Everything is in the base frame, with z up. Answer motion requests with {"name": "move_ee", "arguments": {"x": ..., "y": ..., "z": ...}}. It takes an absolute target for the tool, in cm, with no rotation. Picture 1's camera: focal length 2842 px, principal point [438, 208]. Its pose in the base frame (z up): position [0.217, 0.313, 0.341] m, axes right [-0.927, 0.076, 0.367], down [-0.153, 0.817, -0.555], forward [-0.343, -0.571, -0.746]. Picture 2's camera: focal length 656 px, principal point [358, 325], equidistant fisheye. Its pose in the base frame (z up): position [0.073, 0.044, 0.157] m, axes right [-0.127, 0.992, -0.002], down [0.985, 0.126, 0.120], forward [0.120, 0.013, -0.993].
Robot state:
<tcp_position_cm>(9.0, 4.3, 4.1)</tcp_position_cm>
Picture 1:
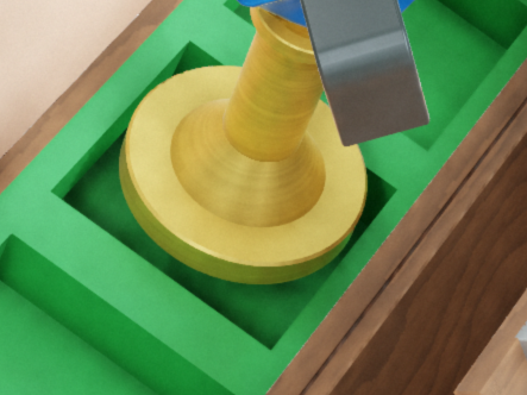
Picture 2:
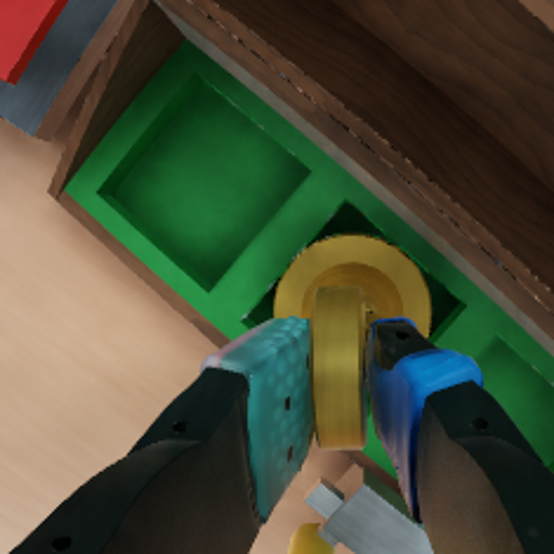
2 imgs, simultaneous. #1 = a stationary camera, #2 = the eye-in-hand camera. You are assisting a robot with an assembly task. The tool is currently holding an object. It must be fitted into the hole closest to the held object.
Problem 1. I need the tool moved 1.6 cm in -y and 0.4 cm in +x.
{"name": "move_ee", "arguments": {"x": 9.4, "y": 2.7, "z": 4.1}}
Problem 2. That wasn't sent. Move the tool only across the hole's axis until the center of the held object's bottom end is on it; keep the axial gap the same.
{"name": "move_ee", "arguments": {"x": 9.1, "y": 4.3, "z": 4.1}}
